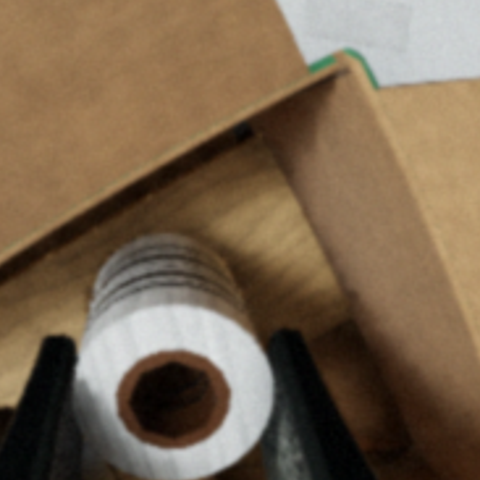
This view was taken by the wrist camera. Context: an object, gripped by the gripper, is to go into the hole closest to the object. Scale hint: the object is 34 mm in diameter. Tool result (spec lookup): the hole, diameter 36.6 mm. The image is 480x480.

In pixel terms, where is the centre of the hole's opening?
(163, 312)
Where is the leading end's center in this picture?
(165, 303)
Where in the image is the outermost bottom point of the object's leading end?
(165, 368)
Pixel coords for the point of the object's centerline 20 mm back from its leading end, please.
(168, 338)
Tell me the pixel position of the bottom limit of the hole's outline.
(164, 384)
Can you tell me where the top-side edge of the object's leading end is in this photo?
(164, 233)
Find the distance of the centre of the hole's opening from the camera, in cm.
15.2 cm
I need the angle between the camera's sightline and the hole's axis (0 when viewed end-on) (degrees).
15 deg
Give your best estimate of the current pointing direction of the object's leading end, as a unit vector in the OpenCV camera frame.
[-0.08, -0.36, 0.93]
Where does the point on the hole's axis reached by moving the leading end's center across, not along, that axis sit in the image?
(164, 321)
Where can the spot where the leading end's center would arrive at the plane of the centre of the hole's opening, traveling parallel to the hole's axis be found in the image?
(163, 295)
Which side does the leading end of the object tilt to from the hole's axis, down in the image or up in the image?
Up
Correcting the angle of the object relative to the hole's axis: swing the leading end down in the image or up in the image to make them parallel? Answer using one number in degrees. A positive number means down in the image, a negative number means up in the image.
7
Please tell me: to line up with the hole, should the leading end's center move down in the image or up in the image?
Down
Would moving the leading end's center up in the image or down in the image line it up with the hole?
Down
